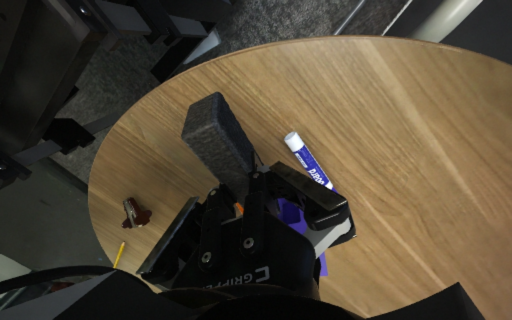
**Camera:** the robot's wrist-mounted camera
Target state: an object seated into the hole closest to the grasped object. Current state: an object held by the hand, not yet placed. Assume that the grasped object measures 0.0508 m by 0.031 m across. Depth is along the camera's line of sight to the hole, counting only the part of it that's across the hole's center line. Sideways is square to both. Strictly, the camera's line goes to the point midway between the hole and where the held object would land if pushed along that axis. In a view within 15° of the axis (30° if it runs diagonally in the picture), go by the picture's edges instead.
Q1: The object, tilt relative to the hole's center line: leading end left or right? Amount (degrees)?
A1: left, 1°
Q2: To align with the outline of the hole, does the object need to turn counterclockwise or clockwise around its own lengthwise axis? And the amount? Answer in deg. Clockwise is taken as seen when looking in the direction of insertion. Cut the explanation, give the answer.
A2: clockwise, 10°
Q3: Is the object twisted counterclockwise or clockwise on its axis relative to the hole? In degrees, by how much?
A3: counterclockwise, 10°
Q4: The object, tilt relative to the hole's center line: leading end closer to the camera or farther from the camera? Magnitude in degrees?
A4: 0°
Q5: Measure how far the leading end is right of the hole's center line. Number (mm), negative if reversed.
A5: -16.4
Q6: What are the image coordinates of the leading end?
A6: [265, 199]
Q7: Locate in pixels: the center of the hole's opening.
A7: [285, 204]
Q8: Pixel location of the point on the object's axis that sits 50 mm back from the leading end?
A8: [245, 172]
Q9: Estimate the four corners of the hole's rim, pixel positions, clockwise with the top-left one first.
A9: [272, 190], [296, 184], [301, 222], [273, 227]
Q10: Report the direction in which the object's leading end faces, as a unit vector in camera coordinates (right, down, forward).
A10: [0.41, 0.66, 0.63]
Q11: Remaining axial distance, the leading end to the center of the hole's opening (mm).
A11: 27.6 mm
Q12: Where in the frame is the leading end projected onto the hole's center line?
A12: [277, 192]
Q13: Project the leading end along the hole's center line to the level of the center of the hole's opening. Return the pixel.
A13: [274, 211]
